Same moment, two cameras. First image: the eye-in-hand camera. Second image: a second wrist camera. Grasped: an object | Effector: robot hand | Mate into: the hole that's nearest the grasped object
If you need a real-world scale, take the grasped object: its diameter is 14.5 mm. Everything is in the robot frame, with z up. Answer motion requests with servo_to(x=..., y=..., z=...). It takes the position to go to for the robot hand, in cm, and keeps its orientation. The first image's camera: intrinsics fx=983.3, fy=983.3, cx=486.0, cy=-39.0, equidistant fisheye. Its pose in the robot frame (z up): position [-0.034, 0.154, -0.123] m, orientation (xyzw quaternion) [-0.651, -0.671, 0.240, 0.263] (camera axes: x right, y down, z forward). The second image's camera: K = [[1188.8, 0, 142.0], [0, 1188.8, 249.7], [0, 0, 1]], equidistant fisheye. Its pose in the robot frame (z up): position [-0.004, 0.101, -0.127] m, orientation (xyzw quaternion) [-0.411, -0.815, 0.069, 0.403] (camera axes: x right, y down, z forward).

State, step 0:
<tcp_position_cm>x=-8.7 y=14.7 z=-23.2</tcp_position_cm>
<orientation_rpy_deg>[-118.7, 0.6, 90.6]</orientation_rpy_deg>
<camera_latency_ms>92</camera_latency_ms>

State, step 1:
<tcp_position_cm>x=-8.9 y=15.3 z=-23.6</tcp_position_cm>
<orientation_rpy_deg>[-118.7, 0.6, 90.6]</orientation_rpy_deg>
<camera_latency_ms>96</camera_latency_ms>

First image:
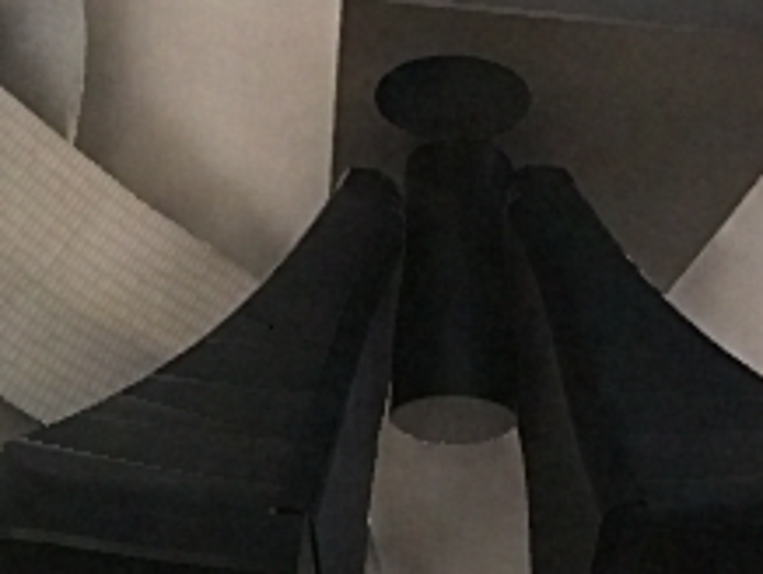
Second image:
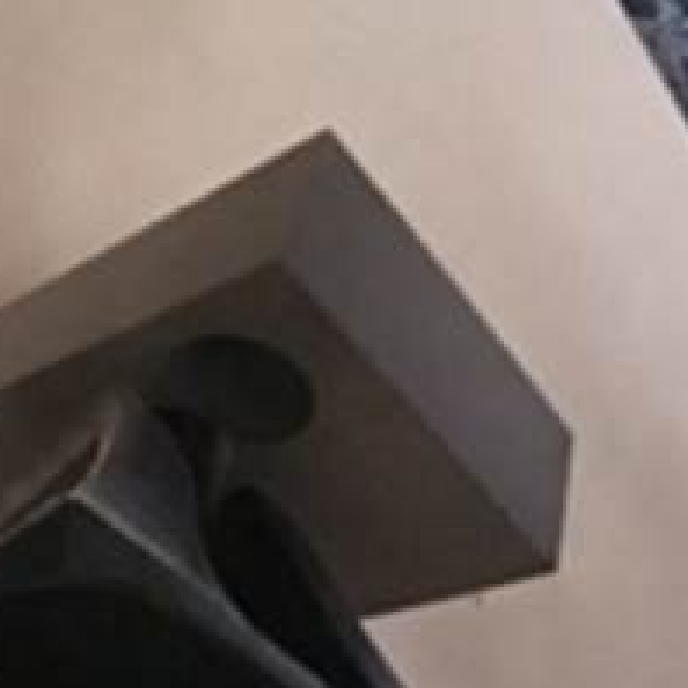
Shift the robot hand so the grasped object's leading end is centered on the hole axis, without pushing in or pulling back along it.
servo_to(x=-8.9, y=15.2, z=-22.5)
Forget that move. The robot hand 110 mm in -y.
servo_to(x=-8.9, y=4.3, z=-23.6)
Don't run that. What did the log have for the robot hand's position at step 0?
x=-8.7 y=14.7 z=-23.2
